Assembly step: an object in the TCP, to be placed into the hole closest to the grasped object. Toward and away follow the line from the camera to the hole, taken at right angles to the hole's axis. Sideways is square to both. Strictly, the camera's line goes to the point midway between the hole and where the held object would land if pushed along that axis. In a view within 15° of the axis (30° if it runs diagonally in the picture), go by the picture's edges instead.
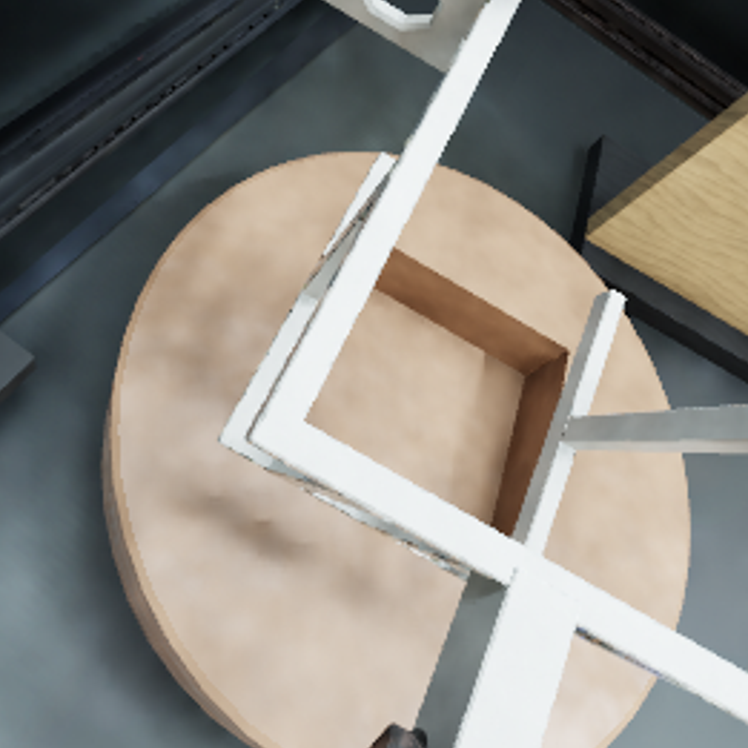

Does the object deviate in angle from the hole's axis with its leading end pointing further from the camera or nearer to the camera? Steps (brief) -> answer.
Leading end at [434, 364]
50 mm back along its center line: [549, 328]
If it were straight, that would be at [573, 263]
The difference has a component of 50.1 px nearer to the camera
At about 4.44 px/mm, that's 50.1 / 4.44 = 11.3 mm
Its tail end leans asin(11.3 / 50) = 13° that way, so its leading end points further from the camera
=> Further
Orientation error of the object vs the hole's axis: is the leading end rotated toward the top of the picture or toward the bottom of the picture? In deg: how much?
7 degrees up
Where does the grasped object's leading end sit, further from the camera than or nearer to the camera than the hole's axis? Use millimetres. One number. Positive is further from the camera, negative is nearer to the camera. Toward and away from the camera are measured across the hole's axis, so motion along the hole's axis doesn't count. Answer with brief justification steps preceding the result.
Leading end at [434, 364], hole at [438, 400]
Gap along the axis ≈ 34.1 mm
Pushed straight in, it lands at [375, 407]
Its miss has a component of 56.6 px nearer to the camera
Scale that way ≈ 3.21 px/mm
Offset = 56.6 / 3.21 = 17.6 mm
=> -17.6
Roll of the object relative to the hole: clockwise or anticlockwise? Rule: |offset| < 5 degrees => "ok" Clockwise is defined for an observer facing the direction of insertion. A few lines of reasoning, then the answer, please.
Across its leading end, its midline runs from [362, 524] to [492, 233]
Matched to the hole, that would run from [364, 525] to [491, 232]
So it's rolled about 0°
=> ok
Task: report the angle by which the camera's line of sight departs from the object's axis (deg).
22
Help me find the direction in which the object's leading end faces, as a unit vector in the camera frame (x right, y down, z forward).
[-0.25, 0.33, 0.91]
